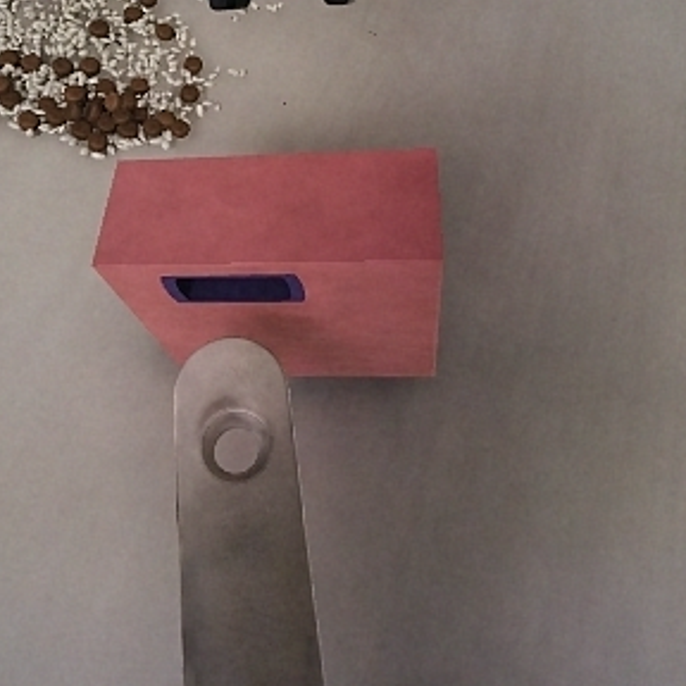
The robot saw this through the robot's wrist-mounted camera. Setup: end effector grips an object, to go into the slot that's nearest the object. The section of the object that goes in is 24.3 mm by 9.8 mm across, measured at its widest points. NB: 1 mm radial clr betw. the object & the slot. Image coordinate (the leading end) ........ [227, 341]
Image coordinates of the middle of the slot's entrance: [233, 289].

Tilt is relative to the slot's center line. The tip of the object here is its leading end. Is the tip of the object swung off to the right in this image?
No.
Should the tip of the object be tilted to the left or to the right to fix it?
The tip should be tilted to the right.
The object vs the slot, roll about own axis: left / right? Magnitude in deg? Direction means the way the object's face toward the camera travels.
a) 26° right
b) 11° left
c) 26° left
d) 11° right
d
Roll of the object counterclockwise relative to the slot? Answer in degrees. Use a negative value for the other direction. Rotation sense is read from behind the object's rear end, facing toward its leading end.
-11
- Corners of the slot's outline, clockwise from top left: [171, 278], [285, 277], [293, 299], [186, 300]
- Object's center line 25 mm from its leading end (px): [237, 457]
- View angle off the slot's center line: 65°
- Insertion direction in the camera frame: [0.05, -0.85, 0.53]
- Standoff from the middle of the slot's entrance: 12.9 mm
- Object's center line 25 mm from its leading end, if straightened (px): [213, 458]
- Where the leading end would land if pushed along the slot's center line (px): [234, 289]
